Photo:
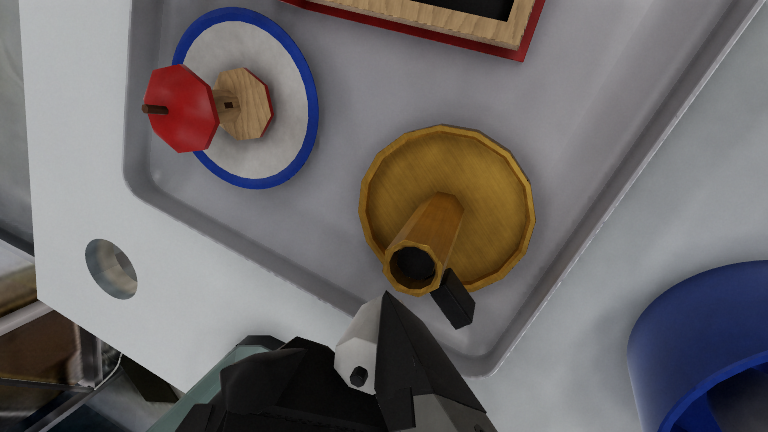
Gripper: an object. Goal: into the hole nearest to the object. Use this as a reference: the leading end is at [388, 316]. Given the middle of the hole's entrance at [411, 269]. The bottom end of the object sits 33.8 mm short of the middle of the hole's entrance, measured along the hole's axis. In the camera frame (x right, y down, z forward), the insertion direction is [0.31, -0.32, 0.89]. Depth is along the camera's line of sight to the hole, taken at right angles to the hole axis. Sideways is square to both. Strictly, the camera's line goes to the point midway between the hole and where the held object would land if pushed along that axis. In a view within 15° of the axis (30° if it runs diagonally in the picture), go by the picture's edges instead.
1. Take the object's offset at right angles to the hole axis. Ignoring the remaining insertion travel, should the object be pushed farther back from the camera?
Yes.

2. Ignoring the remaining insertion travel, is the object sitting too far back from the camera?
No.

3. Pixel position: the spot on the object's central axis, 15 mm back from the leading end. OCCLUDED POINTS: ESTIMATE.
[372, 348]

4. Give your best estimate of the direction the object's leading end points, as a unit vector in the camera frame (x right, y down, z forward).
[0.29, -0.32, 0.90]

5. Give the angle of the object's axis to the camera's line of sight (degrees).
38

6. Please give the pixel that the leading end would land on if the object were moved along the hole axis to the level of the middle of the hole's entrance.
[415, 266]

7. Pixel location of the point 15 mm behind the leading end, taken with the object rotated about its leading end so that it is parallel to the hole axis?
[372, 348]

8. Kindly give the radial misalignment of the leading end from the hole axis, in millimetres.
2.2
